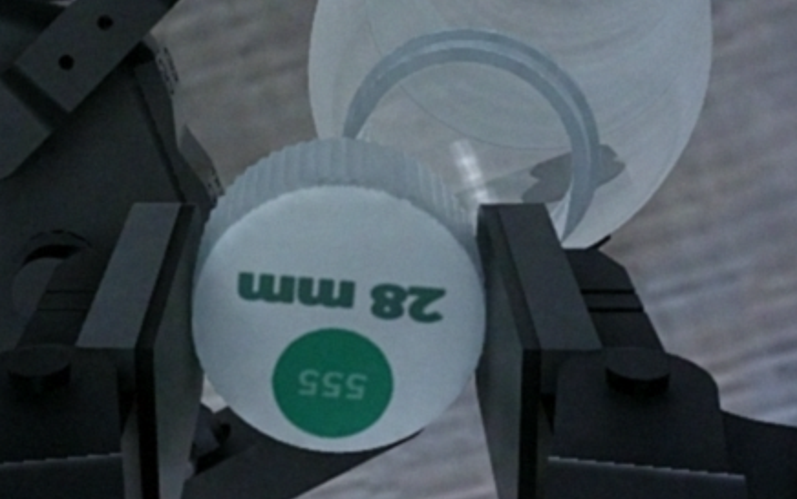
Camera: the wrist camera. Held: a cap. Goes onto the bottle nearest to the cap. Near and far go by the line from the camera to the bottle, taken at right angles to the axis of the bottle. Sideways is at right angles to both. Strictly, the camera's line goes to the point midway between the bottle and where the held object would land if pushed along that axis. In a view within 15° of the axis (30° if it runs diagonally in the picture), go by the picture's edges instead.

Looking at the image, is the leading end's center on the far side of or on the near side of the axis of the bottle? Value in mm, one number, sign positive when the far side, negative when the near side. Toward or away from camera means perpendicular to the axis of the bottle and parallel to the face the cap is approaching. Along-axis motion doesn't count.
8.7

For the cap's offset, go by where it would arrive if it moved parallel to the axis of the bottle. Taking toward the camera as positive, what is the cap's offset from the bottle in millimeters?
-8.7 mm

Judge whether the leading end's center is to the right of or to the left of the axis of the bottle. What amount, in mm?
left, 8.1 mm

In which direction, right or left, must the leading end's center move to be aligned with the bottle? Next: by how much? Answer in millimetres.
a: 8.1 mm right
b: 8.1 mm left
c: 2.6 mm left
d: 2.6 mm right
a

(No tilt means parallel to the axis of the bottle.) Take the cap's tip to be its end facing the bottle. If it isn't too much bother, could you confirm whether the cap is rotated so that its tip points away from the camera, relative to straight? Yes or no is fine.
Yes

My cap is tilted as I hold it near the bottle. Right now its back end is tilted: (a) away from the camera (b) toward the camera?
b
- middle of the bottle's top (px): (451, 200)
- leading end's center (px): (338, 270)
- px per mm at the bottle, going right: 8.8
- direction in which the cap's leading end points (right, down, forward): [0.03, -0.26, 0.96]
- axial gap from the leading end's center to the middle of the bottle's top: 11.3 mm
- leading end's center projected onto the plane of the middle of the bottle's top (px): (358, 232)
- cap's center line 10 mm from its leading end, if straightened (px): (318, 307)
